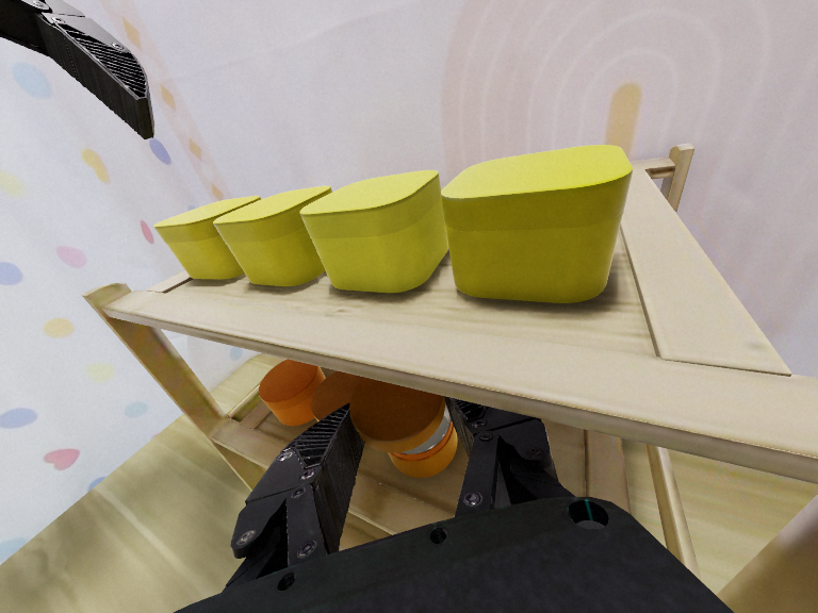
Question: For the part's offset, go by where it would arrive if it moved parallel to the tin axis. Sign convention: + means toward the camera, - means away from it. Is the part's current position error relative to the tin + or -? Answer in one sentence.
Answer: The error is +.
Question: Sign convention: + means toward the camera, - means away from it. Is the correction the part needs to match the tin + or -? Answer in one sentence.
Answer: The correction is -.
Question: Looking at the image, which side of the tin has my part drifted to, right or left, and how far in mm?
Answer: Left, 6 mm
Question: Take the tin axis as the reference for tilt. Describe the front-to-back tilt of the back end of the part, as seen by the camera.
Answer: Leaning toward the camera
